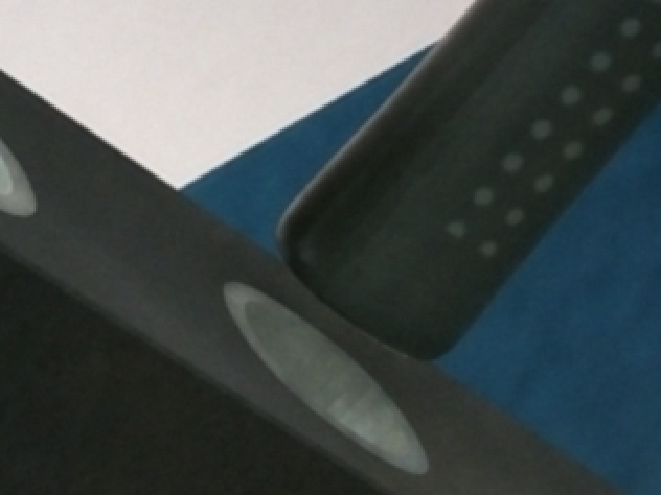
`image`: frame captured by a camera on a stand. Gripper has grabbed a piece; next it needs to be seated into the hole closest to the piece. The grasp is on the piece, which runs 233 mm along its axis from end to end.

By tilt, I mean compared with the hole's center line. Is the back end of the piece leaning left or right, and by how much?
Left, 3.6°

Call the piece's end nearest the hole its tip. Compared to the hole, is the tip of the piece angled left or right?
Right.

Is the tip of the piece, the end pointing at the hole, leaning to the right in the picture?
Yes

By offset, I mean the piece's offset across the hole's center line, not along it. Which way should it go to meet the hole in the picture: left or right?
Right
